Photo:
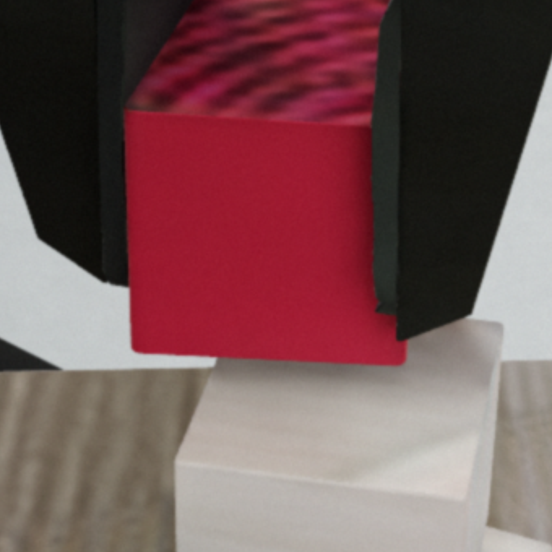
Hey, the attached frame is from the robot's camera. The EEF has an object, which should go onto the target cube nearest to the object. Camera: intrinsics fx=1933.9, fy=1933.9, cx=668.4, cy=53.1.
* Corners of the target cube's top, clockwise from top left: (244, 286), (506, 318), (467, 496), (170, 460)
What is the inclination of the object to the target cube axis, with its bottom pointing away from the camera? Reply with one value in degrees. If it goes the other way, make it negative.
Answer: 0
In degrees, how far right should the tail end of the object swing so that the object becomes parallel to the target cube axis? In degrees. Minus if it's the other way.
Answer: 0
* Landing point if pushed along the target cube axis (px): (283, 312)
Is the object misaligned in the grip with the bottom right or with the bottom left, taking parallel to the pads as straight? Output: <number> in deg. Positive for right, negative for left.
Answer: 0
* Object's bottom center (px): (283, 278)
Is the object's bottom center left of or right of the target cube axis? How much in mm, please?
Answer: 7.3 mm left
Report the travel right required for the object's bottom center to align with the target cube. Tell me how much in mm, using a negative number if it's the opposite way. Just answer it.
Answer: +7.3
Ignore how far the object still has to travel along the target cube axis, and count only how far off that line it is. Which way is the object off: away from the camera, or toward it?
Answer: away
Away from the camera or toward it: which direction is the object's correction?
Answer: Toward the camera.
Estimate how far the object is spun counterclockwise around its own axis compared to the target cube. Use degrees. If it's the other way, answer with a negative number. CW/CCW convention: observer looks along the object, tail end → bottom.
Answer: +7
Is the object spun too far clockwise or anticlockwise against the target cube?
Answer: anticlockwise
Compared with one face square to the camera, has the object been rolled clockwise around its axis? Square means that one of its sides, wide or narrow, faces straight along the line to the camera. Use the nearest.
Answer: Yes
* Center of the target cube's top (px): (349, 385)
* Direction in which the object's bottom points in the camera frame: [-0.11, 0.87, 0.49]
